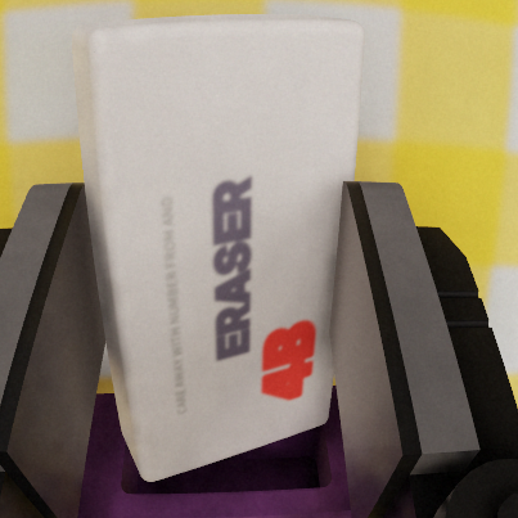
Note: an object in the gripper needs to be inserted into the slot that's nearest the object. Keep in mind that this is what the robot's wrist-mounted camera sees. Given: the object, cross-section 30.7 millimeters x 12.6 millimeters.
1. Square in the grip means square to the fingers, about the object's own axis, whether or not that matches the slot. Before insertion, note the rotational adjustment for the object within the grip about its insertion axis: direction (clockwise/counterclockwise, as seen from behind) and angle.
Clockwise, 24.9°
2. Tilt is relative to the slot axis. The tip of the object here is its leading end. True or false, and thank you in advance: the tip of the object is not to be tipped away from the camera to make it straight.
False
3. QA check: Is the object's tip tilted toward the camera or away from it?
The tip is tilted 9.1° toward the camera.
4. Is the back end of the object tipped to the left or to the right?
right
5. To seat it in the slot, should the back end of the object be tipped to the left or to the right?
left
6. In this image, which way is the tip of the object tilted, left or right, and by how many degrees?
Left, 1.6 degrees
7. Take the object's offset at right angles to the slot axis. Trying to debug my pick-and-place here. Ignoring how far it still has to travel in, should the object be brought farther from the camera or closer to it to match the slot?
Closer
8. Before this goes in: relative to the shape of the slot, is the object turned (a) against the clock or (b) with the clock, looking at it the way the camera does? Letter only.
a
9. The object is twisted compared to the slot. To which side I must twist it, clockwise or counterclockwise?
Clockwise
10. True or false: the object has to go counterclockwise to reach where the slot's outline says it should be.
False.
